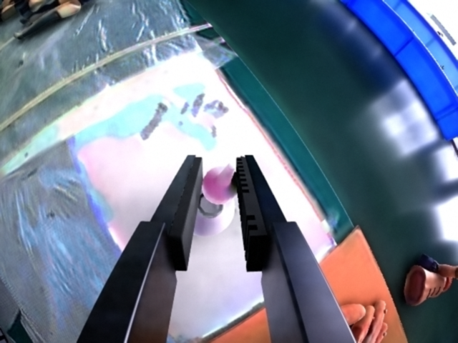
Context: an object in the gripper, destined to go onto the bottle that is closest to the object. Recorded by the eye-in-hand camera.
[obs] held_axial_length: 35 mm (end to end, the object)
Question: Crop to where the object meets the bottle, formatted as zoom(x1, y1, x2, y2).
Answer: zoom(160, 140, 260, 240)
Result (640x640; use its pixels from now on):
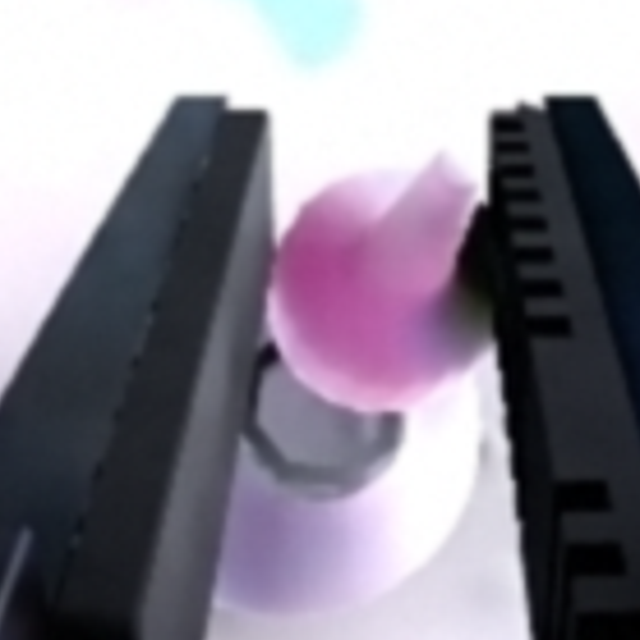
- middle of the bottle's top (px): (319, 404)
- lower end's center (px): (377, 304)
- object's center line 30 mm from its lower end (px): (439, 187)
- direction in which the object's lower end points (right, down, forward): [-0.16, 0.28, 0.95]
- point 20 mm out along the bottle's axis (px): (345, 363)
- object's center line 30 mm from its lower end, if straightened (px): (443, 196)
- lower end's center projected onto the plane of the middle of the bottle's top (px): (373, 309)
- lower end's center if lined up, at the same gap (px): (321, 401)
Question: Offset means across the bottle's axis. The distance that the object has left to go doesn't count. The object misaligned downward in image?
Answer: No
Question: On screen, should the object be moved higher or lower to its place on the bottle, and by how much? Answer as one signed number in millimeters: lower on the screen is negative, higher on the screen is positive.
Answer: -7.4 mm
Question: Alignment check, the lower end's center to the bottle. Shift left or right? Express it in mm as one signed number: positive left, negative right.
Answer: 4.0
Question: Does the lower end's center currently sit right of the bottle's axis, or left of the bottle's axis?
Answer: right
